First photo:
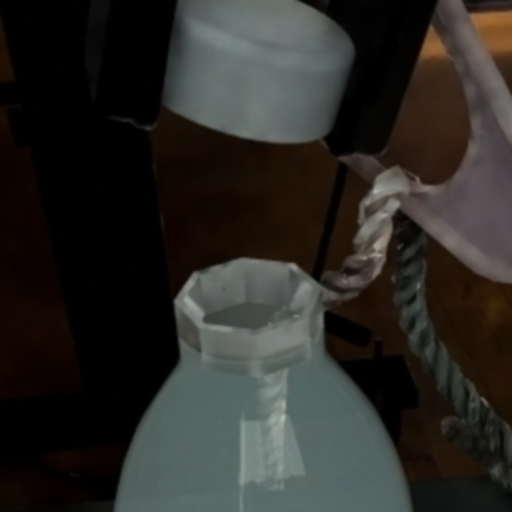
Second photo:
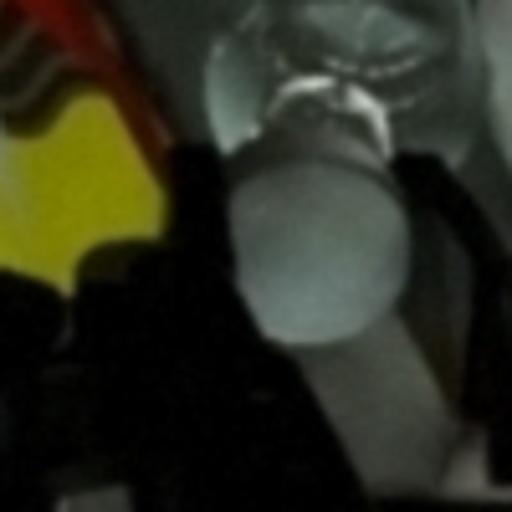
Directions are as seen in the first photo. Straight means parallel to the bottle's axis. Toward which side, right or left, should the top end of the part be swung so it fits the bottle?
left
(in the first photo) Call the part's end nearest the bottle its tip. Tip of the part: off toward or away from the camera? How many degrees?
Away, 3°
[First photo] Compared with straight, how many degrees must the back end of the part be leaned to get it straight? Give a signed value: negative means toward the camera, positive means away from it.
+3°
